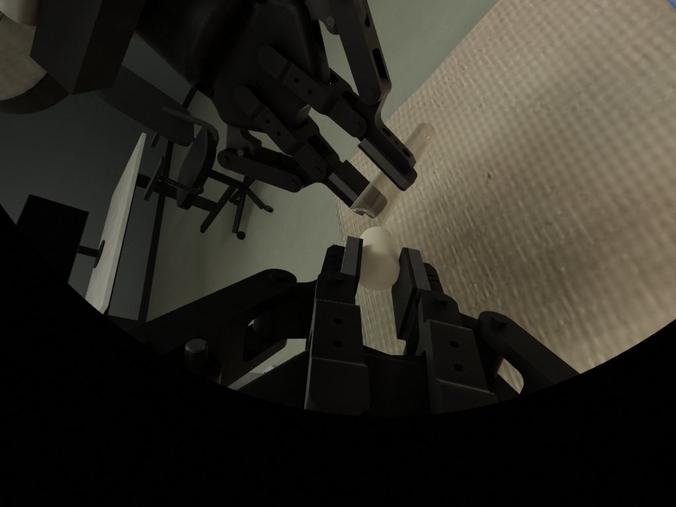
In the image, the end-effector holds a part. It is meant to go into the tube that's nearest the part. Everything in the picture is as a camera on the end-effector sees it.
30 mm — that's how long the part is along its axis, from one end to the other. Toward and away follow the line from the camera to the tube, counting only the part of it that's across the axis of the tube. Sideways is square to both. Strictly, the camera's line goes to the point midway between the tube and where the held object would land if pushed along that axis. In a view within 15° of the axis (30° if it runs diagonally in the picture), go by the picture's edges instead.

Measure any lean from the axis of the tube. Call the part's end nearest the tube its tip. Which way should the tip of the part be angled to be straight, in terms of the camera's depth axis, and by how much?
Toward the camera, 10°
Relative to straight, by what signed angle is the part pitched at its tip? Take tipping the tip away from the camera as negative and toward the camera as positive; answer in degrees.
-10°
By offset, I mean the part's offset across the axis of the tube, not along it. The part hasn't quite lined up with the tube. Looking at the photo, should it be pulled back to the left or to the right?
It should be pulled back to the left.
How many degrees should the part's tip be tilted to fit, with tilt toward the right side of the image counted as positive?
12°
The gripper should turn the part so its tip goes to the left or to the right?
So the tip goes to the right.
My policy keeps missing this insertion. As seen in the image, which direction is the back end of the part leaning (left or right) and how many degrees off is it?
Right, 12 degrees
